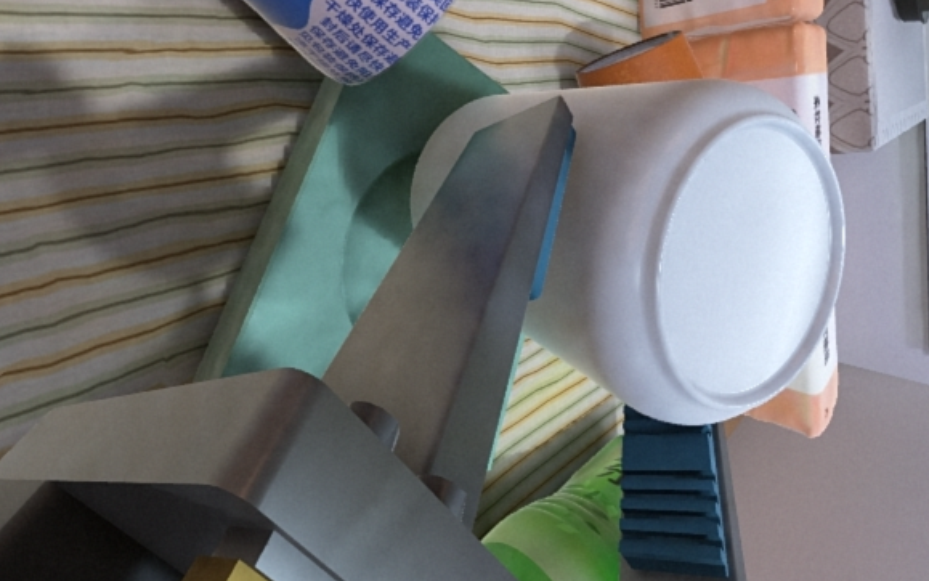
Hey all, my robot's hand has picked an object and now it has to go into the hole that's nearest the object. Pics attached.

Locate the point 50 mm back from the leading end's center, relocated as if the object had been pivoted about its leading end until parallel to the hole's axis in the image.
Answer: (627, 206)
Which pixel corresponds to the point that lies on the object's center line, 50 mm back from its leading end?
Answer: (596, 220)
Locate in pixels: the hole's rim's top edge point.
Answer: (456, 149)
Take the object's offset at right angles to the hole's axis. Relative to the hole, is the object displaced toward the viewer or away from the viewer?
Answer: Away from the viewer
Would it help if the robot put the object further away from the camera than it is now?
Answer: No
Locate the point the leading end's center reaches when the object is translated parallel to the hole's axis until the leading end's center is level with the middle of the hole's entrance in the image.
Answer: (484, 194)
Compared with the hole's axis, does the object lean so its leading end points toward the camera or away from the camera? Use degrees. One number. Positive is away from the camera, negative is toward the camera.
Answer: 14.7
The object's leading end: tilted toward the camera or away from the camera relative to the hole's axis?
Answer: away
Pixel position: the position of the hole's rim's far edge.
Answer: (512, 261)
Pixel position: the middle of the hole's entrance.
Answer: (439, 255)
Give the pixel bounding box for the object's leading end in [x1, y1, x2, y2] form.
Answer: [409, 94, 584, 295]
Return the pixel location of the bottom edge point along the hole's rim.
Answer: (422, 367)
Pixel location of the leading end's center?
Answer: (504, 196)
